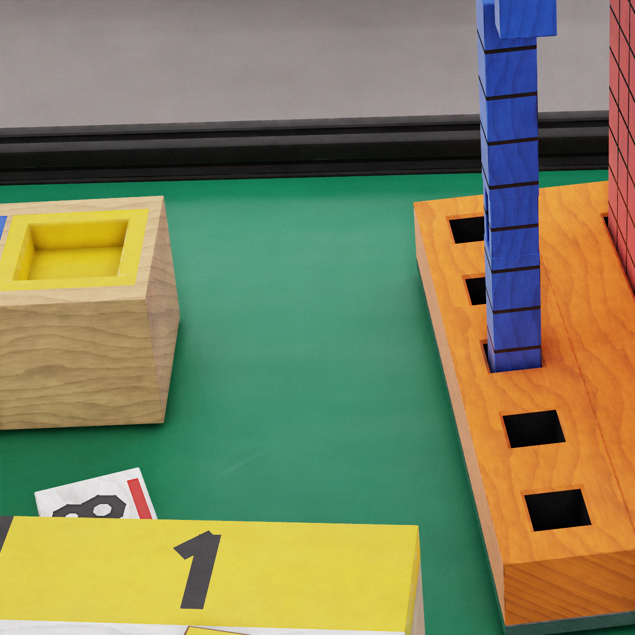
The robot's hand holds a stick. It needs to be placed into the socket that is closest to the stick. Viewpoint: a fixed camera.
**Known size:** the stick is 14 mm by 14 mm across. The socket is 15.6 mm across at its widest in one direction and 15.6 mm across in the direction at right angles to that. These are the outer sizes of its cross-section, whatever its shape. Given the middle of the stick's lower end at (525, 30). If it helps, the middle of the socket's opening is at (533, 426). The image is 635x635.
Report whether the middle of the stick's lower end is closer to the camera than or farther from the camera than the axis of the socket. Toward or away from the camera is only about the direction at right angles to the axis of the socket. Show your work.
Leading end at (525, 30), socket at (533, 426)
Gap along the axis ≈ 122.8 mm
Pushed straight in, it lands at (532, 420)
Its miss has a component of 6.0 px farther from the camera
Scale that way ≈ 2.16 px/mm
Offset = 6.0 / 2.16 = 2.8 mm
So: Farther

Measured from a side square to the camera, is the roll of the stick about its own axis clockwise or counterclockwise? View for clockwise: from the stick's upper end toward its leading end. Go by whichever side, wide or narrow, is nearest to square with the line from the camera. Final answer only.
Counterclockwise

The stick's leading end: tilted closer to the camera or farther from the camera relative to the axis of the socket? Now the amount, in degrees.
Closer, 10°

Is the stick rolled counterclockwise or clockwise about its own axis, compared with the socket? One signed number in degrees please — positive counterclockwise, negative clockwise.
-4
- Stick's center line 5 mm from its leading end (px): (525, 10)
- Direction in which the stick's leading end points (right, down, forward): [0.07, 0.91, 0.41]
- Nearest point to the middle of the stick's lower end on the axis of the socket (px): (526, 35)
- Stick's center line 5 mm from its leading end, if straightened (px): (525, 12)
